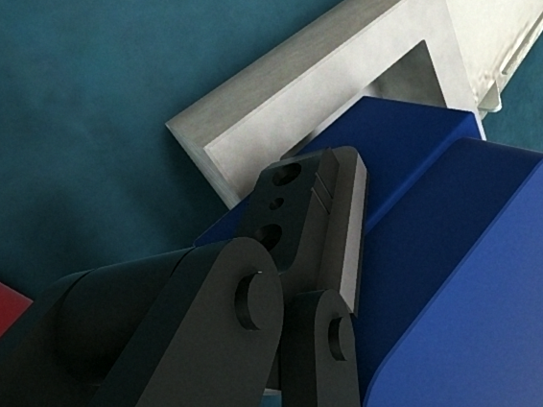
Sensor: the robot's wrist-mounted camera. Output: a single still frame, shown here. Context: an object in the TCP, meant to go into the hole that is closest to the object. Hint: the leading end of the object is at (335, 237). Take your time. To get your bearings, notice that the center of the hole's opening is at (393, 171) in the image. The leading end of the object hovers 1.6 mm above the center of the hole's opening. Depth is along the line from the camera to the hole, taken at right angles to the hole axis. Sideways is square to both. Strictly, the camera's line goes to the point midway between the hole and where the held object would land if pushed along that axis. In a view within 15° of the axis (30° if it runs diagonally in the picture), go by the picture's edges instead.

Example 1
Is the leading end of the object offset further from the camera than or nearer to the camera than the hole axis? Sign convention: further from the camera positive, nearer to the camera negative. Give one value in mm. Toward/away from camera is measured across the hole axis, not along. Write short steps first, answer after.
Leading end at (335, 237), hole at (393, 171)
Gap along the axis ≈ 1.6 mm
Pushed straight in, it lands at (331, 235)
Its miss has a component of 29.3 px nearer to the camera
Scale that way ≈ 2.17 px/mm
Offset = 29.3 / 2.17 = 13.5 mm
So: -13.5
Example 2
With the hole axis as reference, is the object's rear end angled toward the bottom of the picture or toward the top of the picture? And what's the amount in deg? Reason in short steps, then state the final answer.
Leading end at (335, 237)
50 mm back along its center line: (477, 327)
If it were straight, that would be at (477, 330)
The difference has a component of 2.7 px toward the top of the picture
At about 4.92 px/mm, that's 2.7 / 4.92 = 0.5 mm
Its rear end leans asin(0.5 / 50) = 1° that way, so its leading end points toward the bottom of the picture
So: up, 1°
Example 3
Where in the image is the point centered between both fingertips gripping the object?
(375, 263)
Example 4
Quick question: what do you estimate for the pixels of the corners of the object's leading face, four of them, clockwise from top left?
(190, 243), (364, 93), (428, 233), (306, 374)
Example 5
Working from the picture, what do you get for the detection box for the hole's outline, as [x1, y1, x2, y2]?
[278, 37, 471, 299]
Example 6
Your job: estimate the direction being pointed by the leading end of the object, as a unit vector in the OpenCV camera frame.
[-0.57, -0.16, 0.81]
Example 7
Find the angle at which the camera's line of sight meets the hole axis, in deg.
48°
